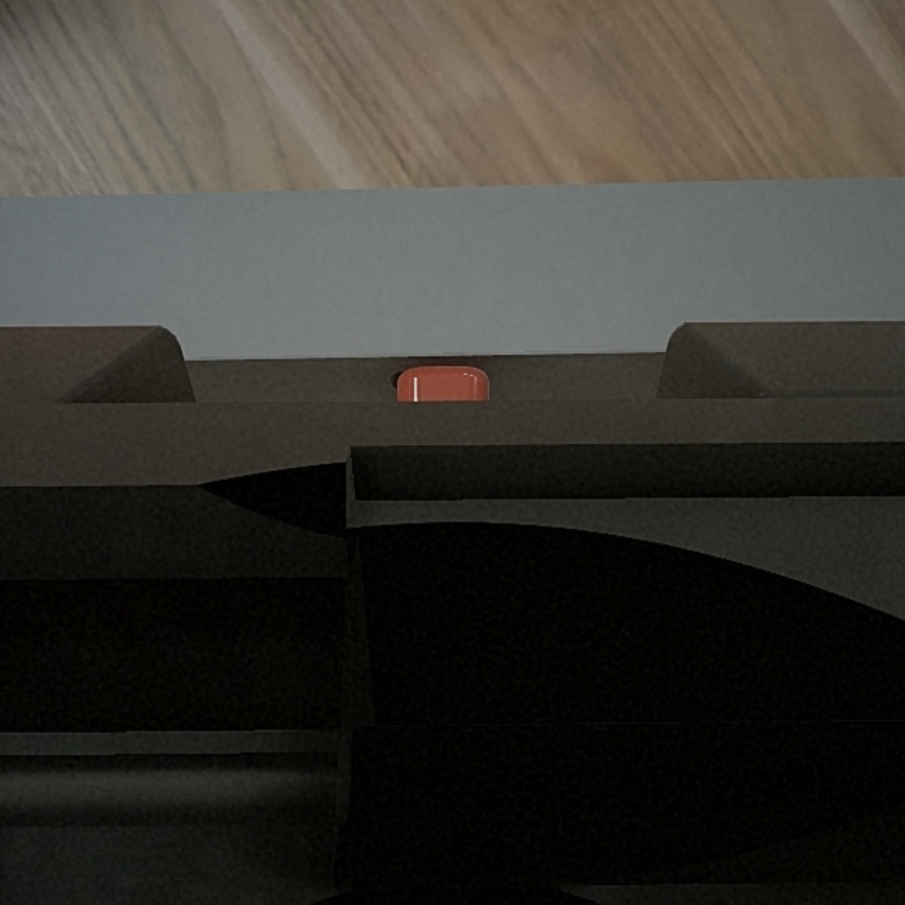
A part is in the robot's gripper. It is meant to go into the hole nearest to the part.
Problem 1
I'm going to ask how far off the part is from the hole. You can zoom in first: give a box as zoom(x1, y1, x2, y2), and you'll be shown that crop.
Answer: zoom(310, 250, 520, 460)
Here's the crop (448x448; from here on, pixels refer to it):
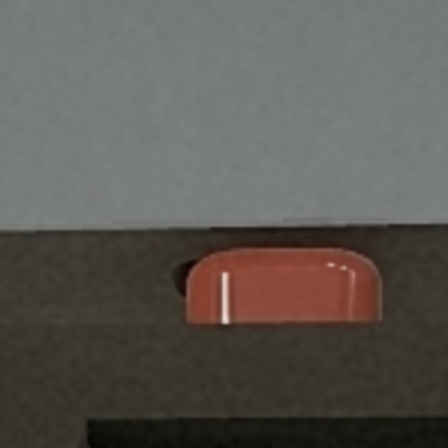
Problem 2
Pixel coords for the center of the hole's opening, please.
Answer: (269, 281)
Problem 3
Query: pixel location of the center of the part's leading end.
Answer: (284, 258)
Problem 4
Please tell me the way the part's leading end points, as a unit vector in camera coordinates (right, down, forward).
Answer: [-0.01, -0.96, 0.26]
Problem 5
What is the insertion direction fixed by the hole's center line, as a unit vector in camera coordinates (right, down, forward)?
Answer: [-0.01, -0.97, 0.26]
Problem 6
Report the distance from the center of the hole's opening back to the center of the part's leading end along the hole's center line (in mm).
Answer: 1.8
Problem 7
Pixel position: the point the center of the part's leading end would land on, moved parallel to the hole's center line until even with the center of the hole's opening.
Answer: (284, 242)
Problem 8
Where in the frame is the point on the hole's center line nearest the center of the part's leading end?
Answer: (269, 295)
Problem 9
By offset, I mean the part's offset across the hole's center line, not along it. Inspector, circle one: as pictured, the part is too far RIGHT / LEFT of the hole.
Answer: Right
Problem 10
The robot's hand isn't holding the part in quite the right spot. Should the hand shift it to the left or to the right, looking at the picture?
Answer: It should shift it to the left.
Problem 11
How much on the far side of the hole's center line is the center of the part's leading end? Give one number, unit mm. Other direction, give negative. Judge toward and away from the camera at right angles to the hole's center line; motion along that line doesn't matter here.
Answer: -11.2
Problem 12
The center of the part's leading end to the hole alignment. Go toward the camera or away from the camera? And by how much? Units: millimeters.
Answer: 11.2 mm away
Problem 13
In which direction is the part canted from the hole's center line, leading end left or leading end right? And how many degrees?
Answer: 0 degrees
